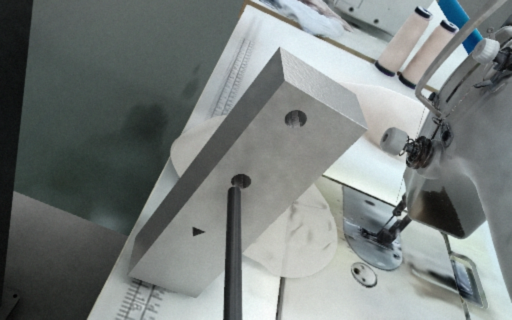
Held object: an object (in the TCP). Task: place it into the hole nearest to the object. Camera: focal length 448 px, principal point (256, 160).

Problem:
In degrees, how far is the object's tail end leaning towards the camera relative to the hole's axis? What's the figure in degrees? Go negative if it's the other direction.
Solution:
11.2

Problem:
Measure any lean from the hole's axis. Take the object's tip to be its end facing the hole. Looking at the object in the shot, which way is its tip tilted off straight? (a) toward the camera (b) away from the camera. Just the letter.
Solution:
b

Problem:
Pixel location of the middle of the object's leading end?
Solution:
(234, 192)

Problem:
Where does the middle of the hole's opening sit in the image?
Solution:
(241, 181)

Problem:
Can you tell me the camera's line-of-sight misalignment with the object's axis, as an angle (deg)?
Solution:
33.2°

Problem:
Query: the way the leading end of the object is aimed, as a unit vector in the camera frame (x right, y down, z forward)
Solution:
[-0.04, -0.49, 0.87]

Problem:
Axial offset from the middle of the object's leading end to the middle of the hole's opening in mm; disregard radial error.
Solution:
8 mm

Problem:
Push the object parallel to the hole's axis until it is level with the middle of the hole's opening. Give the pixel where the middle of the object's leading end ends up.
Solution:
(234, 182)

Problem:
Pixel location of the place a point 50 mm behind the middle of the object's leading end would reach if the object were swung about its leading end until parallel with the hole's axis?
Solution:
(233, 273)
